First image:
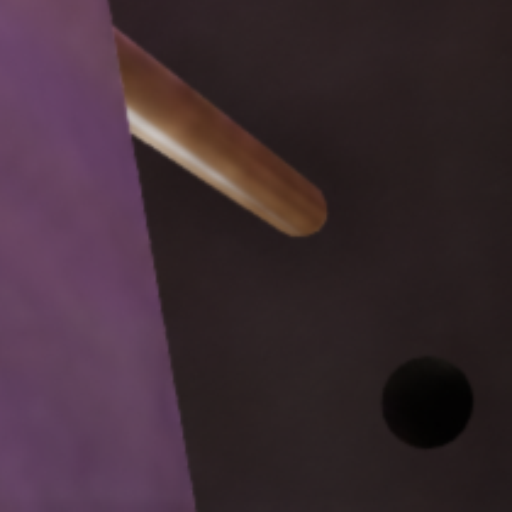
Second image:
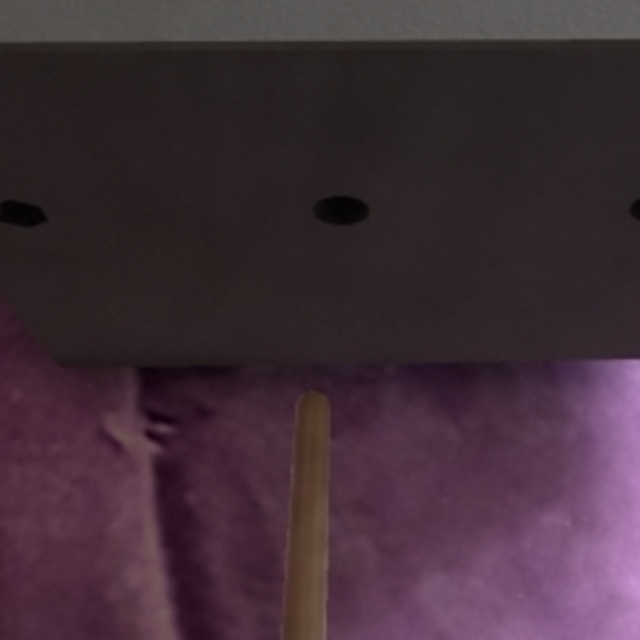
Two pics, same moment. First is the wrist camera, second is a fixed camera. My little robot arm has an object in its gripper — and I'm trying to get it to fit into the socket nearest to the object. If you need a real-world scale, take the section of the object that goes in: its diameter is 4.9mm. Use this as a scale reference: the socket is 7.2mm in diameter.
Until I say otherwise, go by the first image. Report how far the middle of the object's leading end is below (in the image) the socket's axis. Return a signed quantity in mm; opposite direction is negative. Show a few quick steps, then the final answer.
Leading end at [308, 216], socket at [426, 402]
Gap along the axis ≈ 21.2 mm
Pushed straight in, it lands at [420, 296]
Its miss has a component of 105.3 px toward the top of the picture
Scale that way ≈ 12.44 px/mm
Offset = 105.3 / 12.44 = 8.5 mm
=> -8.5
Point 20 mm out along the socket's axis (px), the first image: [320, 334]
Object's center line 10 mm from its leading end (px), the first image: [248, 172]
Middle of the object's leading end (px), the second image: [313, 393]
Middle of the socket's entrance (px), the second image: [341, 210]
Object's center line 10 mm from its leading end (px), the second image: [310, 475]
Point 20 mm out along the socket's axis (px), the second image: [337, 359]
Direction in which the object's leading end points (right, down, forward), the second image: [-0.02, -0.86, 0.50]
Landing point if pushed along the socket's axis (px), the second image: [319, 240]
